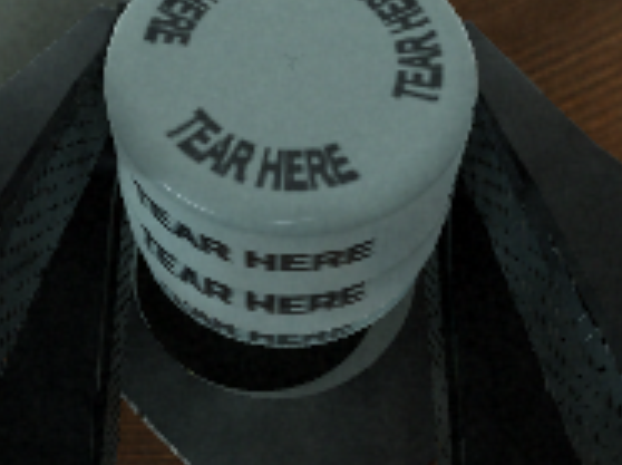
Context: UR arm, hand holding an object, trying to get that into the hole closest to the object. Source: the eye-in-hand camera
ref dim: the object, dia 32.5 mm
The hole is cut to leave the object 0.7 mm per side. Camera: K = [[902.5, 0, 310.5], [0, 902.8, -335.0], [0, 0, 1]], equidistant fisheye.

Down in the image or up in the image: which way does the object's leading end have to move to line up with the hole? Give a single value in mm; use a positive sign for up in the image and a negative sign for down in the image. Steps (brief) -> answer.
Leading end at (285, 216), hole at (275, 263)
Gap along the axis ≈ 10.6 mm
Pushed straight in, it lands at (274, 229)
Its miss has a component of 34.4 px up in the image
Scale that way ≈ 7.84 px/mm
Offset = 34.4 / 7.84 = 4.4 mm
Final answer: -4.4
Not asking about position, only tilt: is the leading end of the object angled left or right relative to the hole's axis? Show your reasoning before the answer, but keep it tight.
Leading end at (285, 216)
30 mm back along its center line: (291, 74)
If it were straight, that would be at (330, 162)
The difference has a component of 37.3 px left
At about 12.23 px/mm, that's 37.3 / 12.23 = 3.0 mm
Its back end leans asin(3.0 / 30) = 6° that way, so its leading end points right
Final answer: right
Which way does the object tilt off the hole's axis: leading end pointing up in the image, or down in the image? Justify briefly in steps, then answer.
Leading end at (285, 216)
30 mm back along its center line: (291, 74)
If it were straight, that would be at (330, 162)
The difference has a component of 90.6 px up in the image
At about 11.44 px/mm, that's 90.6 / 11.44 = 7.9 mm
Its back end leans asin(7.9 / 30) = 15° that way, so its leading end points down in the image
Final answer: down
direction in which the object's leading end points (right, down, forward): [-0.04, 0.86, 0.51]
